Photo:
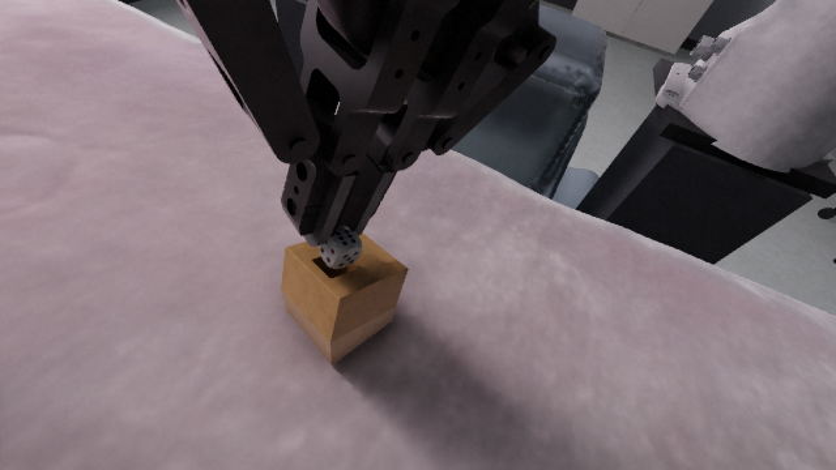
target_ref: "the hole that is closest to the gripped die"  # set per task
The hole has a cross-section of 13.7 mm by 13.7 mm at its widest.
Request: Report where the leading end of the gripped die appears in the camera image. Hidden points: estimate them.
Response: (335, 257)
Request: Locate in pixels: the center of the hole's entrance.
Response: (334, 264)
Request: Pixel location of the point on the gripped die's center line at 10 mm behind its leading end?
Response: (343, 241)
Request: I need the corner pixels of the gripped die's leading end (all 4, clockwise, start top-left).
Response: (315, 249), (340, 243), (355, 264), (330, 272)
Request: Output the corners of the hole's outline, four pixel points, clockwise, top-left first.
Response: (310, 259), (337, 251), (357, 268), (331, 278)
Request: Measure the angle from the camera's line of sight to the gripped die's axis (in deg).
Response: 44
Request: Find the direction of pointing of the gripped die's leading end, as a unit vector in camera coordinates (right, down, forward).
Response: [-0.45, 0.66, 0.60]
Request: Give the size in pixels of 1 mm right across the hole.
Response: 2.5
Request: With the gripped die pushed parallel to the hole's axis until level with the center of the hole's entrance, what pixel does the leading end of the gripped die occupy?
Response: (334, 263)
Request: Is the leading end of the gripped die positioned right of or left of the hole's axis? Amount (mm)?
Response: 0.0 mm
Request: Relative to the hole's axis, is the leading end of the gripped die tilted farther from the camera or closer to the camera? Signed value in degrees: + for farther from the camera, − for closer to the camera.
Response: +11
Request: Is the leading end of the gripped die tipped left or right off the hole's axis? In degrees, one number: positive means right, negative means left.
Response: -10
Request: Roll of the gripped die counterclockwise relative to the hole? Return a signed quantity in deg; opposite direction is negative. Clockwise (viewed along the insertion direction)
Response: -3
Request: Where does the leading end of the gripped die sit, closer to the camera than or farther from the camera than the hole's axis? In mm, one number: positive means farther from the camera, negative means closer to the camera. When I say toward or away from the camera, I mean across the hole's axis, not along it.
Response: +0.2
